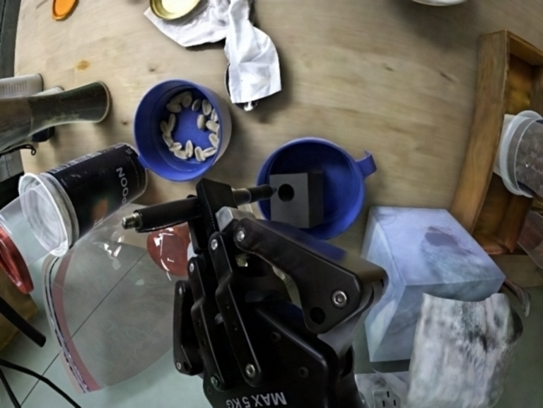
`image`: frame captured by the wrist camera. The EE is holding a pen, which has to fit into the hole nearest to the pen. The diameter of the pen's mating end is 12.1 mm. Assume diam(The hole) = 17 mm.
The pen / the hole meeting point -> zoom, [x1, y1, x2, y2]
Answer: [240, 150, 340, 250]
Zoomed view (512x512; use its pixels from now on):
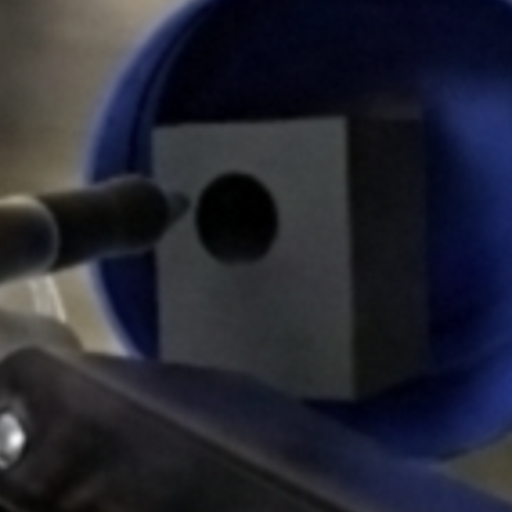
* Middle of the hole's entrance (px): (235, 219)
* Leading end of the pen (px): (183, 203)
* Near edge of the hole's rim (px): (277, 216)
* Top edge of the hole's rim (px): (231, 172)
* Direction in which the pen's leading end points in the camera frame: [0.49, -0.15, 0.86]
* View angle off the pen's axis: 29°
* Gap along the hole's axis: 18.2 mm
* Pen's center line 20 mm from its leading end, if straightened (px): (115, 208)
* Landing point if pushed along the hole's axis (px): (236, 198)
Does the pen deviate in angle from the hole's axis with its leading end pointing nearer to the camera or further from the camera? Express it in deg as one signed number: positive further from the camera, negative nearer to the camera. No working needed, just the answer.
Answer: 3
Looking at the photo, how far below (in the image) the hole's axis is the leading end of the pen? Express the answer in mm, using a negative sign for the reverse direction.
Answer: -3.7
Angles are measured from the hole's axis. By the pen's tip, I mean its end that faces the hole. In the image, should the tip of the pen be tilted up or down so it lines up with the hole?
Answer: down
